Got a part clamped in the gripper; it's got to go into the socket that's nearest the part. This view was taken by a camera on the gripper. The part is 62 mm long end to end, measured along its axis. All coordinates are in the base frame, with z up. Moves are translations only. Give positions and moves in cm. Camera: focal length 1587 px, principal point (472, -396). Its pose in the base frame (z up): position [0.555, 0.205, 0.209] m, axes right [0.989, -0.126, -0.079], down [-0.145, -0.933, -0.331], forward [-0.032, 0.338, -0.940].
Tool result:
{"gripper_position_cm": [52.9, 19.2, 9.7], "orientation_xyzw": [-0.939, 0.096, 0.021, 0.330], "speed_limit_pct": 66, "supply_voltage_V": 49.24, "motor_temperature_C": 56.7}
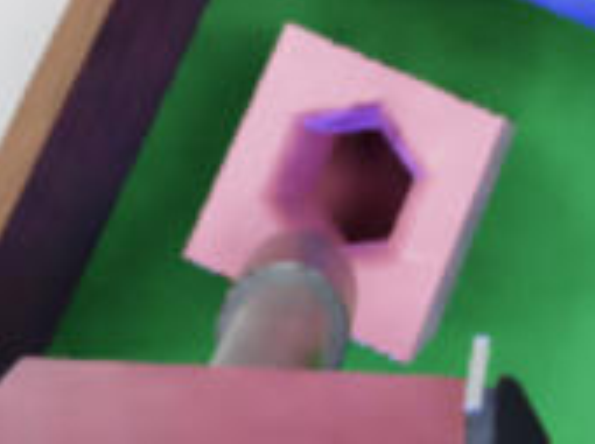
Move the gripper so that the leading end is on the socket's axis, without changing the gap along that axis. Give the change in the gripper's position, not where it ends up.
[0.3, 0.9, 0.0]
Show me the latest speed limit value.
66%
